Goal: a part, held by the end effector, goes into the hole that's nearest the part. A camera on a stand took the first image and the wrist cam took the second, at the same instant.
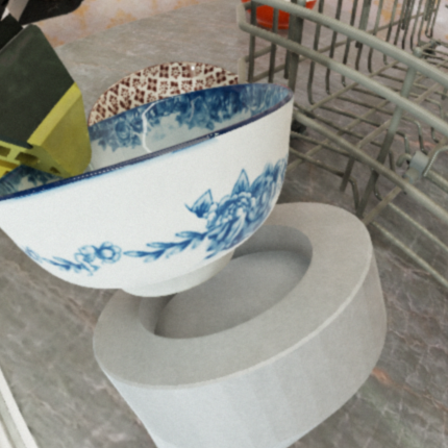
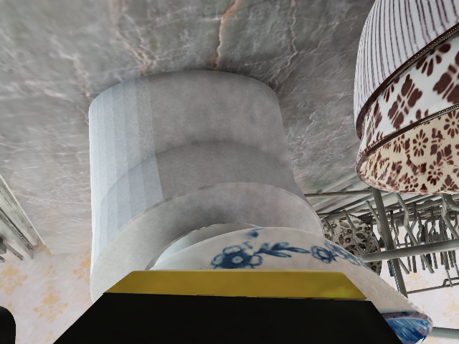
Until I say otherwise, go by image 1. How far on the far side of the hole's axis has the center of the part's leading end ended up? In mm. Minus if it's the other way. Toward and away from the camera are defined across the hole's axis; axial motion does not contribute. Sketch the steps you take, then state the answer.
Image 1: leading end at [175, 260], hole at [221, 273]
Image 2: leading end at [211, 260], hole at [216, 277]
Let g be the gap along the axis, d the offset away from image 1's camera, and s the offset to the right in image 1
s ≈ -13.7 mm
In image 1 it looks 12.7 mm out along the axis: 0.89 g + 0.45 d + 0.02 s = 12.7
In image 2 it looks -7.4 mm out along the axis: 0.81 g - 0.45 d + 0.38 s = -7.4
Solving: g = 6.3 mm, d = 16.3 mm
So: 16.3
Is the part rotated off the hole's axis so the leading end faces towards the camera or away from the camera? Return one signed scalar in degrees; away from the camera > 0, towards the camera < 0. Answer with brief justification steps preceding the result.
If it were straight, the part would be seen about 68° from end-on
It's seen about 62° from end-on
Its back end leans 68 - 62 = 6° towards the camera, so its leading end points away from the camera
So: 6
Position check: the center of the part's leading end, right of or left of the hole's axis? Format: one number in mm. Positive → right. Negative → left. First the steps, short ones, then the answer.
Leading end at [175, 260], hole at [221, 273]
Gap along the axis ≈ 6.4 mm
Pushed straight in, it lands at [182, 273]
Its miss has a component of 35.4 px left
Scale that way ≈ 2.58 px/mm
Offset = 35.4 / 2.58 = 13.7 mm
So: -13.7
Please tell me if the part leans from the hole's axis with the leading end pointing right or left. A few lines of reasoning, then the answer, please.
Leading end at [175, 260]
50 mm back along its center line: [133, 142]
If it were straight, that would be at [115, 148]
The difference has a component of 18.9 px right
At about 2.79 px/mm, that's 18.9 / 2.79 = 6.8 mm
Its back end leans asin(6.8 / 50) = 8° that way, so its leading end points left
So: Left
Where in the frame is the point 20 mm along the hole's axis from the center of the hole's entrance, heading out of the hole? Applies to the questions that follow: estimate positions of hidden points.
[199, 227]
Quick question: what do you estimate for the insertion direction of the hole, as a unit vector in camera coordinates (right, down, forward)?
[0.45, 0.80, 0.39]
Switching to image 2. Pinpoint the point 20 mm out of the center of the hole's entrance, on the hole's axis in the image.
[227, 315]
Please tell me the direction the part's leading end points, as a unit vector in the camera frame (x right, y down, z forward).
[-0.32, -0.68, 0.66]
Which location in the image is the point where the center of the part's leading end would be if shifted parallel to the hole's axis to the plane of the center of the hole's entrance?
[208, 248]
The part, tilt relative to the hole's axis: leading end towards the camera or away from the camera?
Towards
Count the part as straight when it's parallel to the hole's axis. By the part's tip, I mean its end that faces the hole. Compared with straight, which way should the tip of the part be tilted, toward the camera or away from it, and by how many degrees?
Away from the camera, 9°
